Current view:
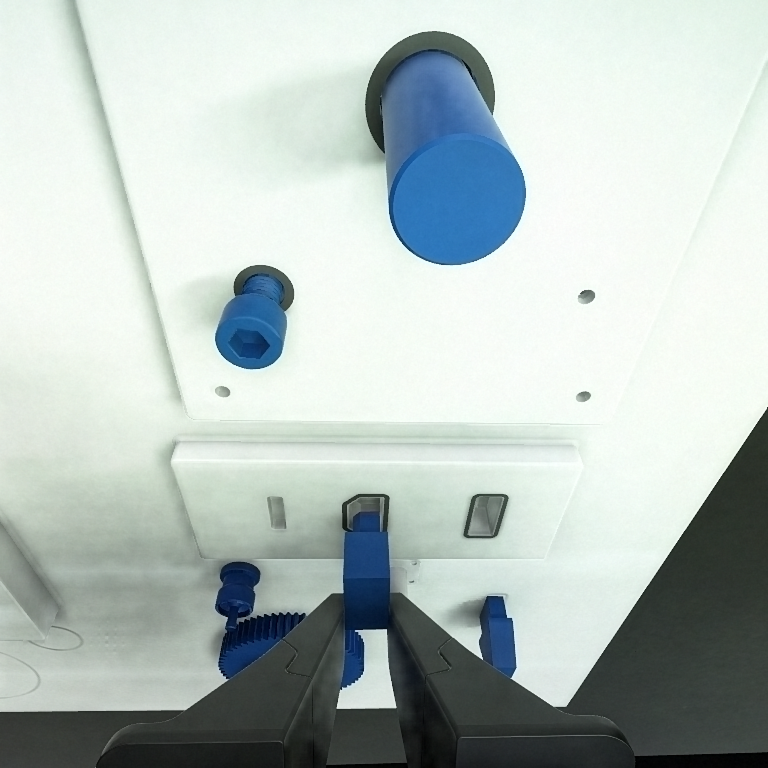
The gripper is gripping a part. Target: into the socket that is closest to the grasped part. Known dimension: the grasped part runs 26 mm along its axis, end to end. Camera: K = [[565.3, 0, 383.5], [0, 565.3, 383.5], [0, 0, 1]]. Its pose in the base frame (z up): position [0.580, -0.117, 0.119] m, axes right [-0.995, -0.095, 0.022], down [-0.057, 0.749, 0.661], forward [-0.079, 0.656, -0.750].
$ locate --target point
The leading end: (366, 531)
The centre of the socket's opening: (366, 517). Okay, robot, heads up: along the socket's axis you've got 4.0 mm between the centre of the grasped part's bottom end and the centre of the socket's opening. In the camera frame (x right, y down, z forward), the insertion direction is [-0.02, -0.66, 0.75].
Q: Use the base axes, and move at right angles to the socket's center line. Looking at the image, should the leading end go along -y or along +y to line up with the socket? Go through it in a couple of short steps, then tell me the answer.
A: Move right ≈ -0.1 mm, along [-1.00, -0.07, 0.00]
Move farther from the camera ≈ -1.7 mm, along [-0.07, 1.00, 0.00]
y: -0.1 × -0.07 + -1.7 × 1.0 = -1.7 mm
Answer: -y
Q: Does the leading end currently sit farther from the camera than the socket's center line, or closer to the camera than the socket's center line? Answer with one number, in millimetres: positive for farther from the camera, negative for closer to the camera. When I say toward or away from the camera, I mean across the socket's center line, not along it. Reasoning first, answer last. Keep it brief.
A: Leading end at (366, 531), socket at (366, 517)
Gap along the axis ≈ 4.0 mm
Pushed straight in, it lands at (366, 520)
Its miss has a component of 3.3 px farther from the camera
Scale that way ≈ 1.92 px/mm
Offset = 3.3 / 1.92 = 1.7 mm
Answer: 1.7
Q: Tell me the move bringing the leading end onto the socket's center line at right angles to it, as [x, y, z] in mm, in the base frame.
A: [0.2, -1.7, 0.0]
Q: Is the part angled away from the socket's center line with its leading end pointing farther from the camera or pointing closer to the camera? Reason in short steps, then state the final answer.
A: Leading end at (366, 531)
20 mm back along its center line: (366, 585)
If it were straight, that would be at (366, 593)
The difference has a component of 6.4 px closer to the camera
At about 1.85 px/mm, that's 6.4 / 1.85 = 3.5 mm
Its rear end leans asin(3.5 / 20) = 10° that way, so its leading end points farther from the camera
Answer: farther
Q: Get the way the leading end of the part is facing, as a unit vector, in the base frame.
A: [-0.01, 0.17, -0.99]
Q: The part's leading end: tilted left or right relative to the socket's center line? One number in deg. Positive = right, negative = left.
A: 0
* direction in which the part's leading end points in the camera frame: [-0.03, -0.52, 0.85]
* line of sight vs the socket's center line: 55 degrees
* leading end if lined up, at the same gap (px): (366, 528)
